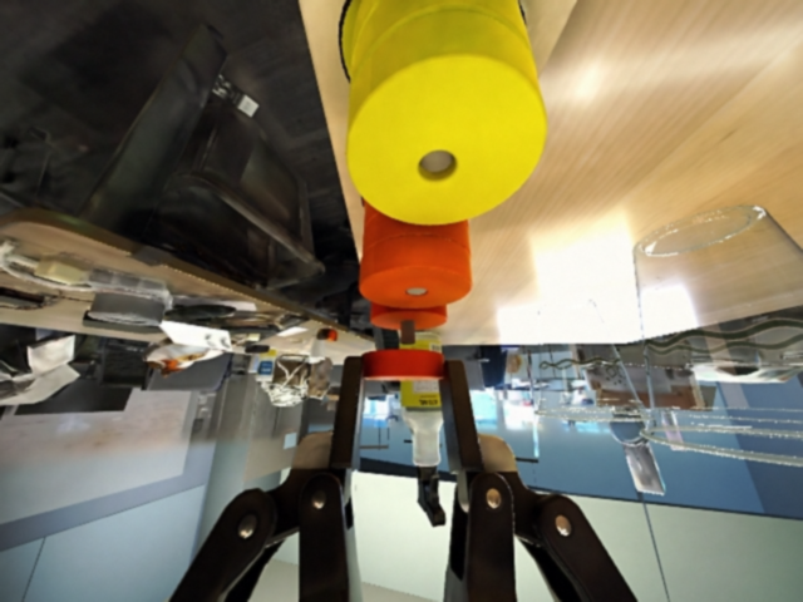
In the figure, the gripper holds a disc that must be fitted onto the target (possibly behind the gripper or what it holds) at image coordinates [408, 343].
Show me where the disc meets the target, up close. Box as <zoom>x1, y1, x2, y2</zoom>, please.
<zoom>340, 270, 470, 400</zoom>
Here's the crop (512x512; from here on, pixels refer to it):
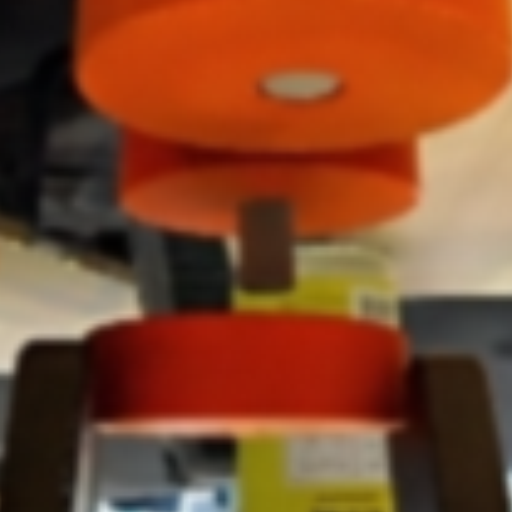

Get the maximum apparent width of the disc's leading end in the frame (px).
323

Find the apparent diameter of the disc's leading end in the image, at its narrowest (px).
45

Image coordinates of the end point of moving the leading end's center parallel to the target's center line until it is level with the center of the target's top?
[244, 287]

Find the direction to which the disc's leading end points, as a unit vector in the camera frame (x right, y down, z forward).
[0.00, -0.94, 0.33]

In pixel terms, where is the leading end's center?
[245, 336]

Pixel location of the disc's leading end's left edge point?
[85, 336]

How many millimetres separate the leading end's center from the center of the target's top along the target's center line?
5.7 mm

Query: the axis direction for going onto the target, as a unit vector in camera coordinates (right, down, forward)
[-0.01, -0.95, 0.32]

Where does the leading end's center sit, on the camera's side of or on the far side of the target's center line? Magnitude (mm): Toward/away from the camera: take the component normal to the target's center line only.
Unclear from this view: somewhere between 12.0 mm to the camera's side and 3.0 mm to the far side. A closer look or another angle would help.

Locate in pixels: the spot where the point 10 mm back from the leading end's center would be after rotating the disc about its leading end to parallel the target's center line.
[245, 426]

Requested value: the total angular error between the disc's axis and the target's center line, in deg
0.9
